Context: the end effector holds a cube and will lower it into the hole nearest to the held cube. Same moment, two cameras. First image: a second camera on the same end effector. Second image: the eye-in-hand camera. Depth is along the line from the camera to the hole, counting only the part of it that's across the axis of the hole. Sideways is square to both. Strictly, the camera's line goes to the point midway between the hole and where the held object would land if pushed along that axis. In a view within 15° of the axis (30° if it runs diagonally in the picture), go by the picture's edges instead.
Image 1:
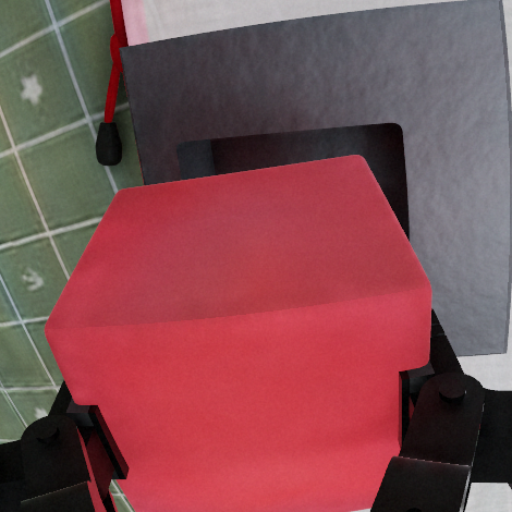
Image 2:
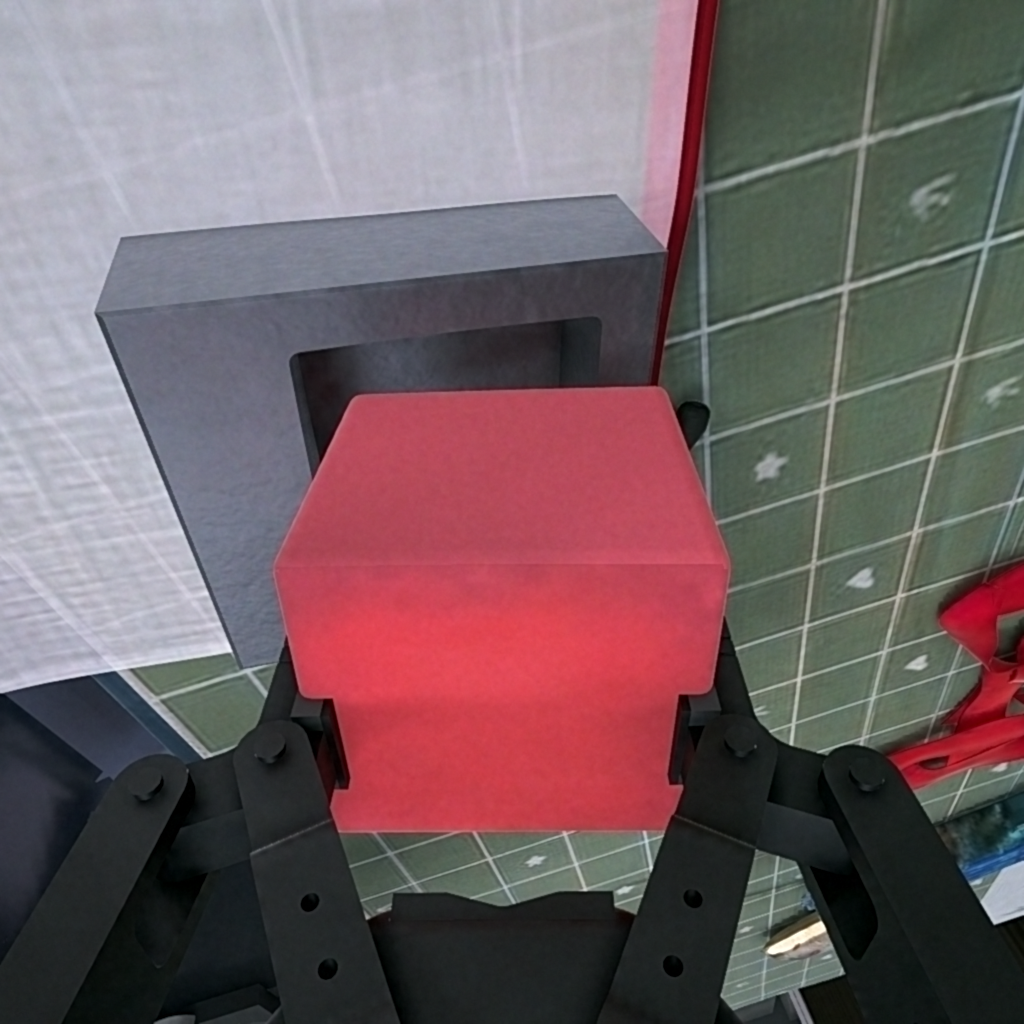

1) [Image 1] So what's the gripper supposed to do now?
Tilt the cube's tail end 15° left, pivoting on its leading end. Move the cube 7 mm right and 5 mm toward the camera. Then guide it straight in.
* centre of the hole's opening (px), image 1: (296, 239)
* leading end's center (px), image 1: (255, 273)
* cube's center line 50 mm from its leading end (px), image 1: (256, 388)
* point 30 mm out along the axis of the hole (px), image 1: (279, 278)
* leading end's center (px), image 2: (508, 513)
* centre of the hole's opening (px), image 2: (456, 456)
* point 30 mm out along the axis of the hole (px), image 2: (478, 530)
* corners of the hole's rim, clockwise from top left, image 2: (281, 352), (603, 313), (585, 533), (334, 576)
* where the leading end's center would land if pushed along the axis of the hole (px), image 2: (487, 451)
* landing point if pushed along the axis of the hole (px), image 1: (273, 240)
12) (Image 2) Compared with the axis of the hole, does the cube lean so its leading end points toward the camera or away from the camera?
away
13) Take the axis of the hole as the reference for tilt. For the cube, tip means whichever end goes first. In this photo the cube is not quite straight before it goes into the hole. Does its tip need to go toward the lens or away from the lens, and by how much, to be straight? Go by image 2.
Toward the lens, 11°
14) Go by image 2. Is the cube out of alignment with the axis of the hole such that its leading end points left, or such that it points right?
right
